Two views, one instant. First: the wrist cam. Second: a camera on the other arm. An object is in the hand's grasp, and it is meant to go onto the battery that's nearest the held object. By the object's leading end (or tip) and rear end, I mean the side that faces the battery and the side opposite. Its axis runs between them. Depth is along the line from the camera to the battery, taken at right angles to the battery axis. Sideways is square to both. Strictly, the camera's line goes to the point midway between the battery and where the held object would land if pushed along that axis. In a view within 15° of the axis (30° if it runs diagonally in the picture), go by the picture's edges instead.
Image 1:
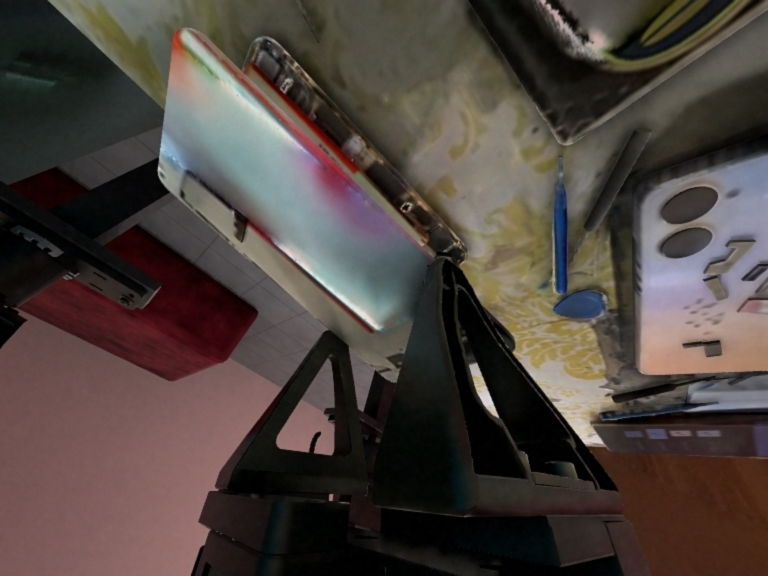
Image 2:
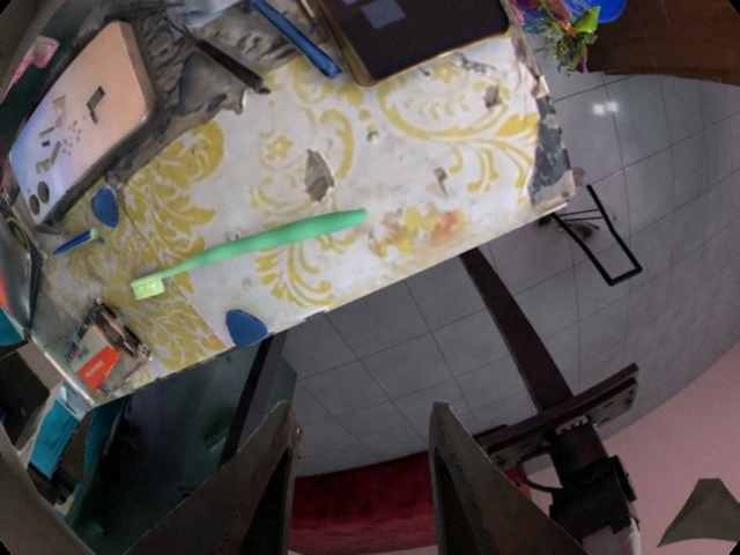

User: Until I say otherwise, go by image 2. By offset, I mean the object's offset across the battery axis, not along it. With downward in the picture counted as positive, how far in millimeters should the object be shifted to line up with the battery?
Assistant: +16.3 mm
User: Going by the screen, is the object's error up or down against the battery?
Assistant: The error is up on the screen.
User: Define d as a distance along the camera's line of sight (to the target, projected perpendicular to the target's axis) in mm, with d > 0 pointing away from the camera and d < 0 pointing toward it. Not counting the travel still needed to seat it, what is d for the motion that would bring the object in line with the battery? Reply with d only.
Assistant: 18.0
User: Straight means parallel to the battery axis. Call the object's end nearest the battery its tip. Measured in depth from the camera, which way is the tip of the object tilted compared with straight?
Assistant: Toward the camera
